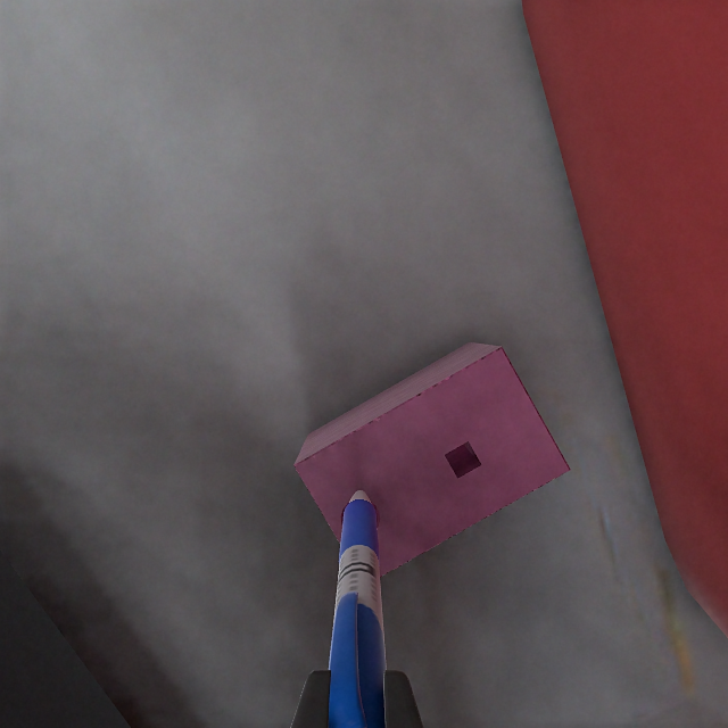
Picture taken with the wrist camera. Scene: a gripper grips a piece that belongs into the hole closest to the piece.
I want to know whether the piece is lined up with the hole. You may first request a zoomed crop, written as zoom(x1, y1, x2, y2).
zoom(280, 420, 430, 570)
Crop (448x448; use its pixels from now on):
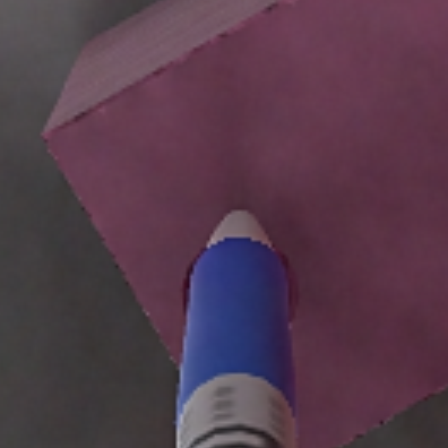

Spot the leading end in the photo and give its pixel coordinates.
(240, 227)

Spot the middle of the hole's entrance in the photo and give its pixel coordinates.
(240, 293)

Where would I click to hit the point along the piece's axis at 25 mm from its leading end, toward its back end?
(238, 294)

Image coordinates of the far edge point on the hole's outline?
(241, 351)

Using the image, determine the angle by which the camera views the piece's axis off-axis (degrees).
16

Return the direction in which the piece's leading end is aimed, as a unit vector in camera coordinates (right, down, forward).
[0.00, -0.06, 1.00]

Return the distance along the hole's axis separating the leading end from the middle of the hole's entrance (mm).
3.0

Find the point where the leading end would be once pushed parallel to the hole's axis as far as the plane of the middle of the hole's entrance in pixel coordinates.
(239, 220)

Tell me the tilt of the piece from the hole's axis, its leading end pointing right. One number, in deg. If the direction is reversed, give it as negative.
0

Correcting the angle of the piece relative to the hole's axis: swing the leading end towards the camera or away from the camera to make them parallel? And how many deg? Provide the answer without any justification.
0°

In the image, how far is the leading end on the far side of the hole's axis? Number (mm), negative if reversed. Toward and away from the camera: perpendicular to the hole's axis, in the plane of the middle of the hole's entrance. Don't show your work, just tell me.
-8.7

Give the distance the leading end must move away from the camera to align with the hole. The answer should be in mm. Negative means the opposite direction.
8.7
